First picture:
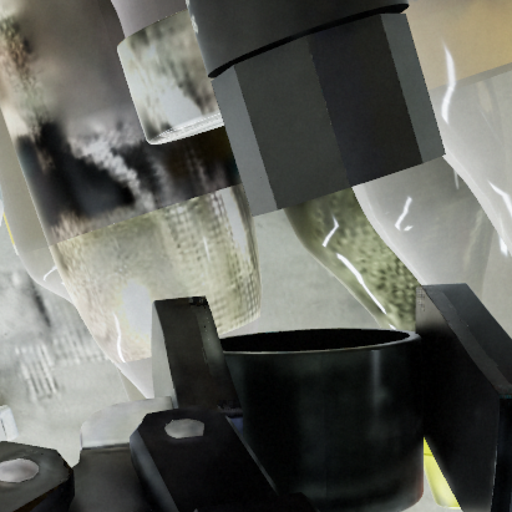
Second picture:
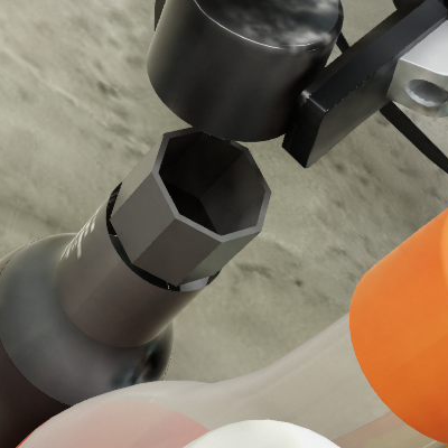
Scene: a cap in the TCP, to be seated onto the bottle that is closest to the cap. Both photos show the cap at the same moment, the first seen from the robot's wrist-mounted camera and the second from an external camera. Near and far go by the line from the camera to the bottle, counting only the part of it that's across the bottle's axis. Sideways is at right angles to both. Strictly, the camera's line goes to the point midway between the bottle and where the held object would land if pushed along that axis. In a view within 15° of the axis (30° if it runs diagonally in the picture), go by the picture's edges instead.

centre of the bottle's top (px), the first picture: (347, 186)
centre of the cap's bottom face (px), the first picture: (304, 338)
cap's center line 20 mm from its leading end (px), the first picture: (311, 472)
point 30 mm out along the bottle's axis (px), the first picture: (405, 381)
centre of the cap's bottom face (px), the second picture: (225, 82)
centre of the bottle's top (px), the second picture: (212, 181)
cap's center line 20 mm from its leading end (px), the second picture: (258, 6)
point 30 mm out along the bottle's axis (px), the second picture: (287, 104)
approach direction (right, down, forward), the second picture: [-0.46, 0.45, 0.76]
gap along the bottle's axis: 1.91 cm
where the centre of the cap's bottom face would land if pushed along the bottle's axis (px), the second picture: (181, 132)
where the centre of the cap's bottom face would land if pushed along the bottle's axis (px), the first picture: (266, 213)
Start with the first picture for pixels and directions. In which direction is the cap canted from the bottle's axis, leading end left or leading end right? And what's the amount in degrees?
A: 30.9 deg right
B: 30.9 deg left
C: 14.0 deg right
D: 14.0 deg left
C
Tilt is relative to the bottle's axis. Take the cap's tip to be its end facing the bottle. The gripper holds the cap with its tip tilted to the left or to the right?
The tip is tilted to the right.
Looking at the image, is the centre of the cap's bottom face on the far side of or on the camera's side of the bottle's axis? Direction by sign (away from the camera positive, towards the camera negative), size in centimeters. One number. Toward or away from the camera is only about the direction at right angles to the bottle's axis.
-0.34
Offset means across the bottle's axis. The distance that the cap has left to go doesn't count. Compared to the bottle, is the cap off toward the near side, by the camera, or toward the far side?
Toward the near side, 3.4 mm.
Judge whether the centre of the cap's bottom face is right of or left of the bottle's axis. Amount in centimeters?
left, 1.21 cm
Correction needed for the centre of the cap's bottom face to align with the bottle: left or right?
right
